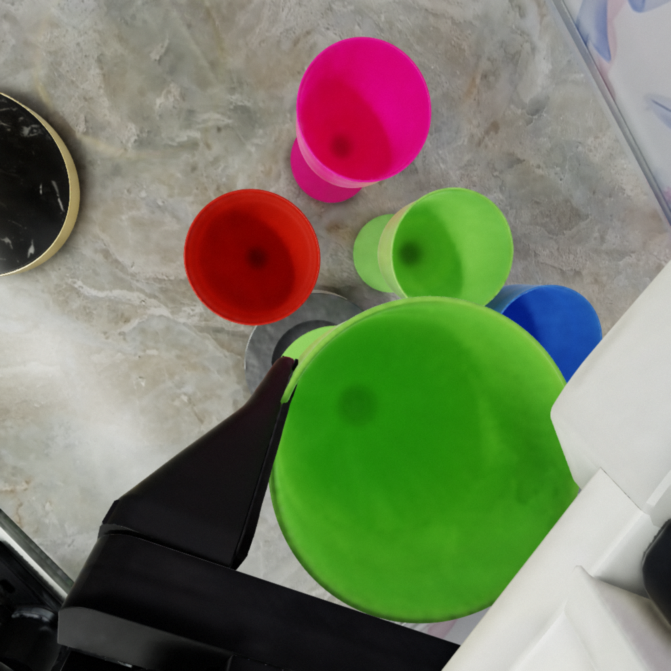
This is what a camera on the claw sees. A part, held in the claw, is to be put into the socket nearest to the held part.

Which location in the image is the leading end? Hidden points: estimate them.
(336, 390)
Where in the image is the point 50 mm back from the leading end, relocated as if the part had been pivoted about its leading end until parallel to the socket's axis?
(350, 417)
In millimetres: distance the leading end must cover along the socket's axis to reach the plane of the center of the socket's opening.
Can't tell exactly from nearly end-on: probably 129 to 175 mm. A look from the side would help.
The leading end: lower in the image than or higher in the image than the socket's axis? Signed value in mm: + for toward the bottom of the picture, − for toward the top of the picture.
-20.2
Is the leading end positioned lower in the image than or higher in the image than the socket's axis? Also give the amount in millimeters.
higher, 20.2 mm
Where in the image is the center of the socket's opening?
(316, 364)
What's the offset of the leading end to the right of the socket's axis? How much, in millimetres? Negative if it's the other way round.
-3.7
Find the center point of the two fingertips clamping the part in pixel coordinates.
(405, 421)
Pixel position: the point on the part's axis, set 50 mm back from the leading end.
(351, 400)
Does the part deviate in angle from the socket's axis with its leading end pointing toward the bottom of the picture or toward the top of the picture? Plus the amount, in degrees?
down, 9 degrees
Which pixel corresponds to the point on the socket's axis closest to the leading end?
(342, 423)
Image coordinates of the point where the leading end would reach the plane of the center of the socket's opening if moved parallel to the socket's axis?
(312, 342)
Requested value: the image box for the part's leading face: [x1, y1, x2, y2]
[271, 325, 399, 454]
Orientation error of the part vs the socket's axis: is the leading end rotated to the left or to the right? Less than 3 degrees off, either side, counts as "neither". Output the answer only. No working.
neither
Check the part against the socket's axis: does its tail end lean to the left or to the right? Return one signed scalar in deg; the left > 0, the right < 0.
-1
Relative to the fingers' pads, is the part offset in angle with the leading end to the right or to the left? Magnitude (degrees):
0 degrees
